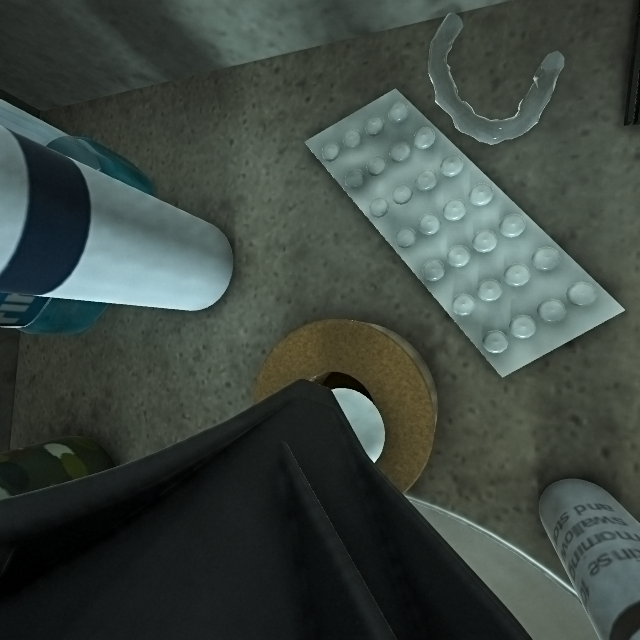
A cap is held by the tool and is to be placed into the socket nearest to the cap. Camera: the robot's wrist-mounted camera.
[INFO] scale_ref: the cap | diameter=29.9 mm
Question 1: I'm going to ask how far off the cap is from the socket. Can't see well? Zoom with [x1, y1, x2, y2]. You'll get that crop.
[280, 340, 480, 540]
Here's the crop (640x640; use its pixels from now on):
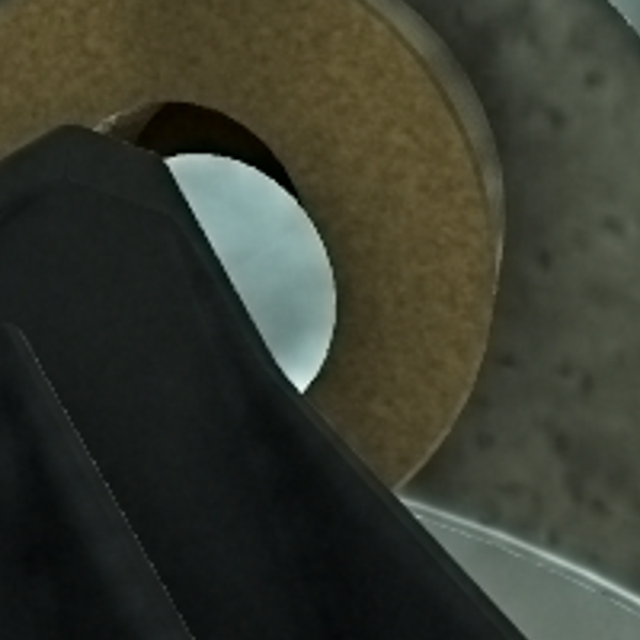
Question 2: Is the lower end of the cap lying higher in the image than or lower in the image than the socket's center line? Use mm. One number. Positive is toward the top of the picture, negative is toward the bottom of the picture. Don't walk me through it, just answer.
-2.0
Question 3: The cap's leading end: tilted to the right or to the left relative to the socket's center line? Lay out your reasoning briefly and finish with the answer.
Leading end at (219, 278)
10 mm back along its center line: (179, 304)
If it were straight, that would be at (194, 301)
The difference has a component of 16.0 px to the left
At about 8.87 px/mm, that's 16.0 / 8.87 = 1.8 mm
Its tail end leans asin(1.8 / 10) = 10° that way, so its leading end points to the right
So: right
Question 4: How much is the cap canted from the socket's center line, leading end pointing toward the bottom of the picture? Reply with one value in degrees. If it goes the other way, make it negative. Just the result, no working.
-4
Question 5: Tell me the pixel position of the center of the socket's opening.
(173, 237)
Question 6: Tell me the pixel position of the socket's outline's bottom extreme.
(174, 375)
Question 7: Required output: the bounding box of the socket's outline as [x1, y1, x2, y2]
[51, 101, 307, 376]
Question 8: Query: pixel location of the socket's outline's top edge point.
(173, 100)
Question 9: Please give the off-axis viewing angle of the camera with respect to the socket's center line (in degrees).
22
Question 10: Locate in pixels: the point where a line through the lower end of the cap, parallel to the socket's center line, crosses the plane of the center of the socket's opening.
(240, 259)
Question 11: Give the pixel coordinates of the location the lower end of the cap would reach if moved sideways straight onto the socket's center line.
(149, 254)
